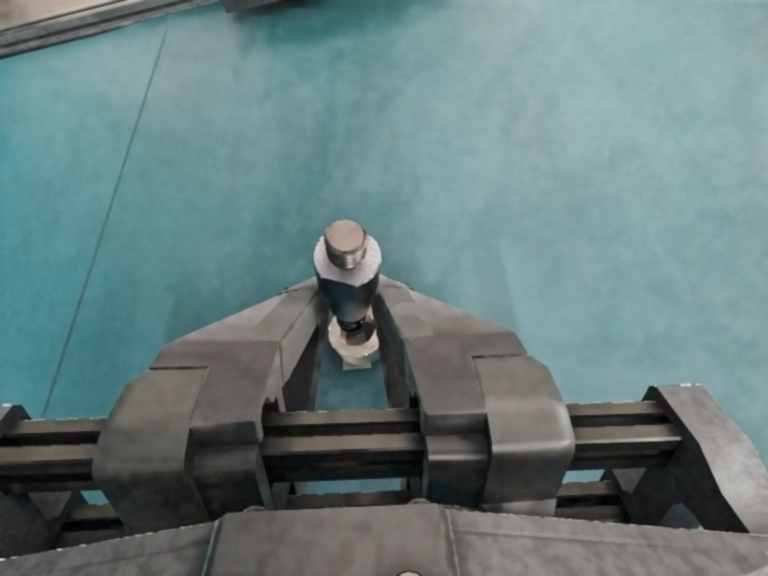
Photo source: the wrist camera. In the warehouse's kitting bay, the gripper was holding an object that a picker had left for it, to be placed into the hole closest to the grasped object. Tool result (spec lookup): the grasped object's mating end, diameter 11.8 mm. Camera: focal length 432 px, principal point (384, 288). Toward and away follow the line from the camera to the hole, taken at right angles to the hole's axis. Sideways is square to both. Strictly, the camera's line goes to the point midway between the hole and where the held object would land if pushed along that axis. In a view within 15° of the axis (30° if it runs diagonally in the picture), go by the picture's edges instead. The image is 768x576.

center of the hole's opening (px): (357, 328)
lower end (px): (351, 320)
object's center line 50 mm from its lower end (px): (347, 264)
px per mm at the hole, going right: 2.4

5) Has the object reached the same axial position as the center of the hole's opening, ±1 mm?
no
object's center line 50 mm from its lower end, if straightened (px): (311, 254)

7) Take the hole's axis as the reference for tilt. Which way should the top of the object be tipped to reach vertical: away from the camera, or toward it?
away

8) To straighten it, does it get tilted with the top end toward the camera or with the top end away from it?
Top away

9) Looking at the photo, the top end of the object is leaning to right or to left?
right

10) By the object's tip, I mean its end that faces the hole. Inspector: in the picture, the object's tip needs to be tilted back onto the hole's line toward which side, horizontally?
Right
